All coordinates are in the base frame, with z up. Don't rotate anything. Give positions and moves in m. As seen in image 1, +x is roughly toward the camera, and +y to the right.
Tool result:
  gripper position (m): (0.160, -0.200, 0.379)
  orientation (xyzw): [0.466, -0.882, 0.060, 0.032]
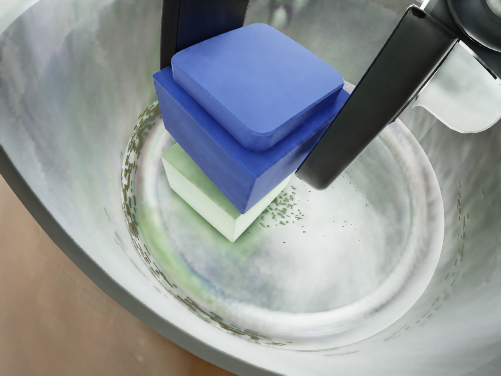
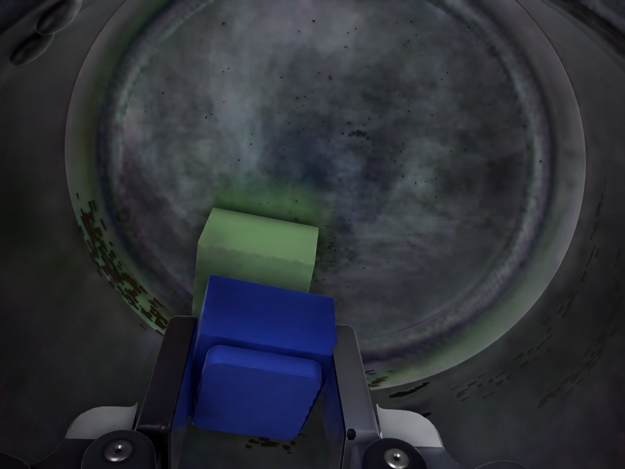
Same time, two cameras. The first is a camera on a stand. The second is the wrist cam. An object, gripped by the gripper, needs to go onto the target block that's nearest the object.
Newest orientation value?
[0.466, -0.882, 0.060, 0.032]
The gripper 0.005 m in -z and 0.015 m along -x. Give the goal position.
(0.145, -0.200, 0.374)
